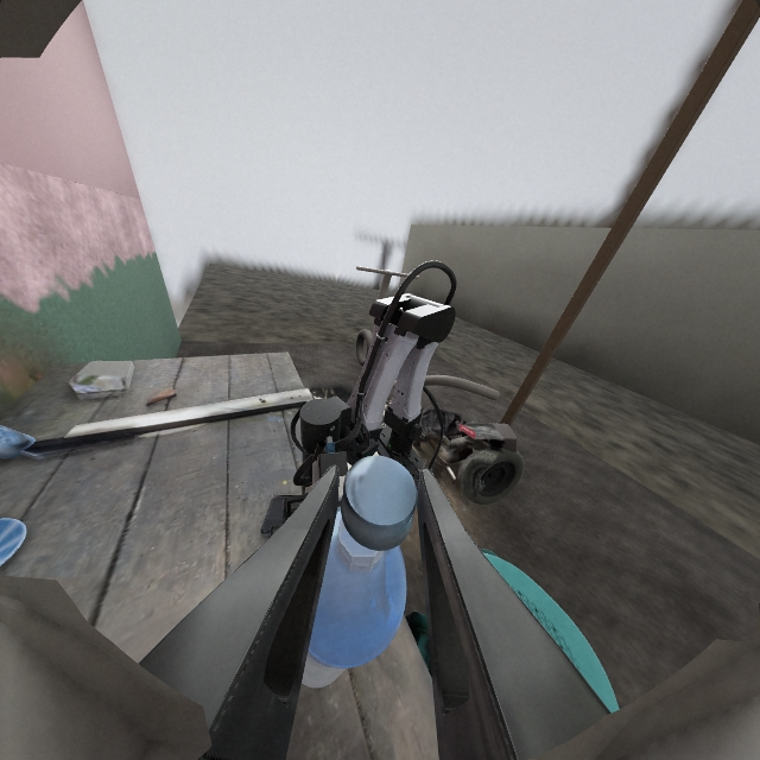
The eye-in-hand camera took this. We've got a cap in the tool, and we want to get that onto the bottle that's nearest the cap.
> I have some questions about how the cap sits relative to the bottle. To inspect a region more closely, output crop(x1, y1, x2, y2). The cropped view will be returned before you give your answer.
crop(280, 430, 470, 620)
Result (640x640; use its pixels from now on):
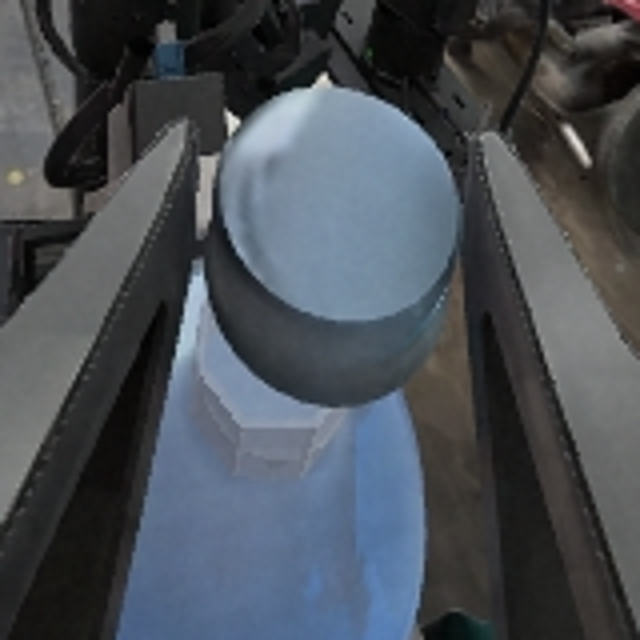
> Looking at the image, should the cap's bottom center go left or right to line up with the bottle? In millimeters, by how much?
3.7 mm left
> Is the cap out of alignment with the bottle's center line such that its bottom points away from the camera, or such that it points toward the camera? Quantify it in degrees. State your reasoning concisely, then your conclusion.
If it were straight, the cap would be seen about 31° from end-on
It's seen about 24° from end-on
Its upper end leans 31 - 24 = 7° toward the camera, so its bottom points away from the camera
Answer: 7° away
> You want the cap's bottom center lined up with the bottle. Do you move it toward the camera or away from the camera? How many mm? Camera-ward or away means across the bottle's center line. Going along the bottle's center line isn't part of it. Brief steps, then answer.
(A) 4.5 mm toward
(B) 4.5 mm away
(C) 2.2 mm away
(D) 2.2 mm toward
Bottom at (326, 261), bottle at (282, 332)
Gap along the axis ≈ 29.7 mm
Pushed straight on, it lands at (296, 369)
Its miss has a component of 30.1 px toward the camera
Scale that way ≈ 6.76 px/mm
Offset = 30.1 / 6.76 = 4.5 mm
Answer: B
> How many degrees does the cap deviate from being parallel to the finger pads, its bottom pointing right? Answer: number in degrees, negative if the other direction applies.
-7
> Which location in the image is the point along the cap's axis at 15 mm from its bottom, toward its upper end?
(343, 209)
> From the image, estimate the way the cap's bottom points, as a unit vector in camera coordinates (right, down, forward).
[-0.15, 0.79, 0.60]
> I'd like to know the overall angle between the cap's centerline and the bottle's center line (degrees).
7
